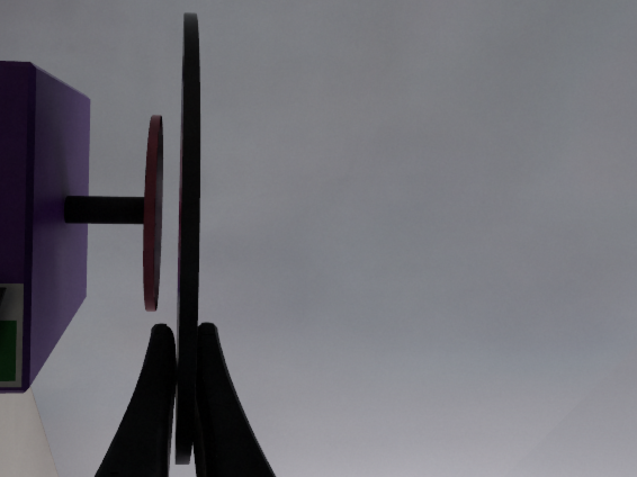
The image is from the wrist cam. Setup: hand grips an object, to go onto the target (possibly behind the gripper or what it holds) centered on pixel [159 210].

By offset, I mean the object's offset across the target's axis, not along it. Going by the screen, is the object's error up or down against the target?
The error is down on the screen.
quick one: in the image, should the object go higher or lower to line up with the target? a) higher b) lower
a
